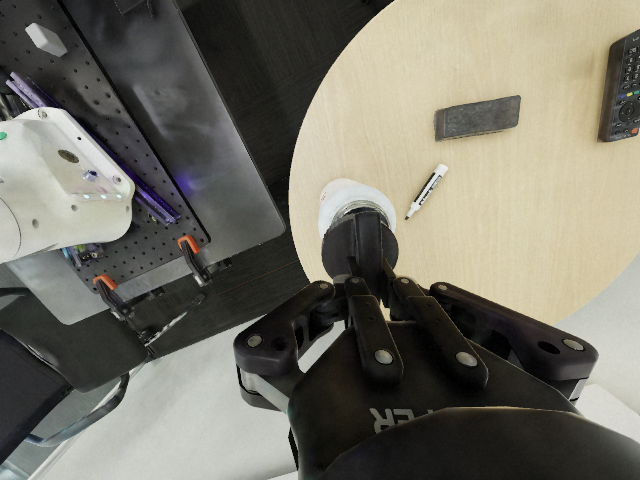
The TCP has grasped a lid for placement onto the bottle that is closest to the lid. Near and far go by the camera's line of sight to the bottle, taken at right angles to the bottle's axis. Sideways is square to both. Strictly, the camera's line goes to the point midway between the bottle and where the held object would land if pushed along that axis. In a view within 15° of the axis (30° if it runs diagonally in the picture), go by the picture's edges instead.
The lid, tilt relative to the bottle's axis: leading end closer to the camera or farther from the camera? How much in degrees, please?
0°
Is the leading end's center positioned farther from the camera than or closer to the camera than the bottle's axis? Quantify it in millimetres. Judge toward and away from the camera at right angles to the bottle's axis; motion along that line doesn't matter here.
Farther, 4.6 mm
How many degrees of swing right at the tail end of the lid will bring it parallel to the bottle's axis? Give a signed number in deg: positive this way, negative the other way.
1
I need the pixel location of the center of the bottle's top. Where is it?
(362, 233)
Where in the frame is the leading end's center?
(356, 246)
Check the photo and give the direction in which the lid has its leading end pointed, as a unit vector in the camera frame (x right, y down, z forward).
[0.01, -0.32, 0.95]
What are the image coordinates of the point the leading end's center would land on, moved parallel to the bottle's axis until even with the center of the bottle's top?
(354, 242)
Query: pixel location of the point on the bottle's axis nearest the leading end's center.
(364, 237)
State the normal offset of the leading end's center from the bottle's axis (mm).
12.2 mm
